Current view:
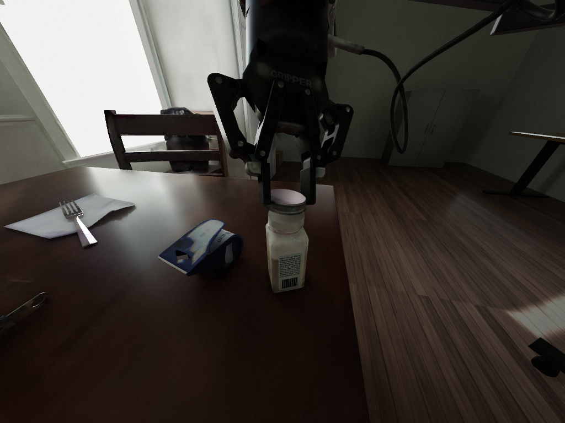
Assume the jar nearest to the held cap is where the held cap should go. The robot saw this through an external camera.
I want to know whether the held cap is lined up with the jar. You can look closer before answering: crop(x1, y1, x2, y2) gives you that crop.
crop(240, 170, 340, 270)
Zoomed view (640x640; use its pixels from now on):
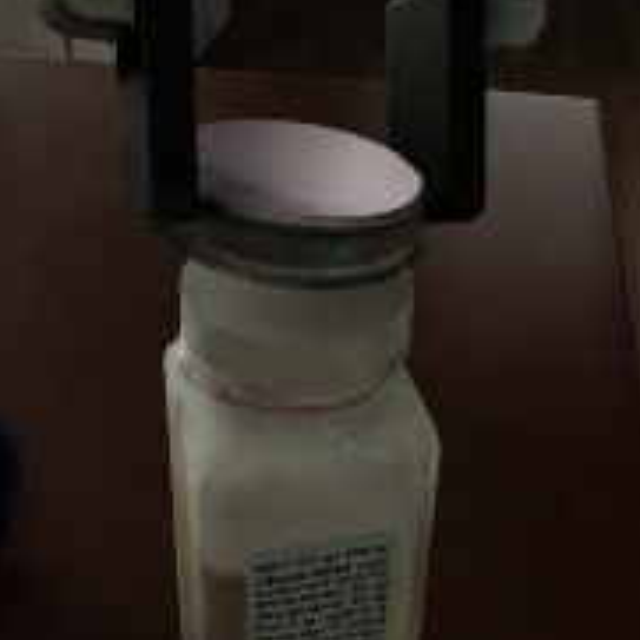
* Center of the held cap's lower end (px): [285, 226]
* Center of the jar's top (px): [296, 277]
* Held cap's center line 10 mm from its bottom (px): [294, 168]
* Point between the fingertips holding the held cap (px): [304, 231]
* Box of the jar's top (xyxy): [181, 221, 413, 344]
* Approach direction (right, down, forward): [0.00, 0.86, 0.52]
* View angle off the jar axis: 58°
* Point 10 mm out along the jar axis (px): [297, 224]
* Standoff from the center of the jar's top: 9.2 mm
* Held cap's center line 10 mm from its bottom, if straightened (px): [285, 170]
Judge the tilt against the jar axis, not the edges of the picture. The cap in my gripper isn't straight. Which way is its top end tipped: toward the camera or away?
Away from the camera.
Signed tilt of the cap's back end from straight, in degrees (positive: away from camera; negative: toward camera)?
+5°
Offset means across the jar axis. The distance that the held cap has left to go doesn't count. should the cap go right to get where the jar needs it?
yes
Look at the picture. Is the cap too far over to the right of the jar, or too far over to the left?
left
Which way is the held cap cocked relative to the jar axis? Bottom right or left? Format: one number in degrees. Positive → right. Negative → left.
-7
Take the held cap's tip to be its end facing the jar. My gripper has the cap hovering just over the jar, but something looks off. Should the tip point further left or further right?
Further right.
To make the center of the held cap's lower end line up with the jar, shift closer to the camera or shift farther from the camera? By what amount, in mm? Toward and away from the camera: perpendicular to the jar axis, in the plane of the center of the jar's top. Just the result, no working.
0.8 mm closer
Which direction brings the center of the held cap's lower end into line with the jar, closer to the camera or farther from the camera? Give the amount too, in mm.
0.8 mm closer
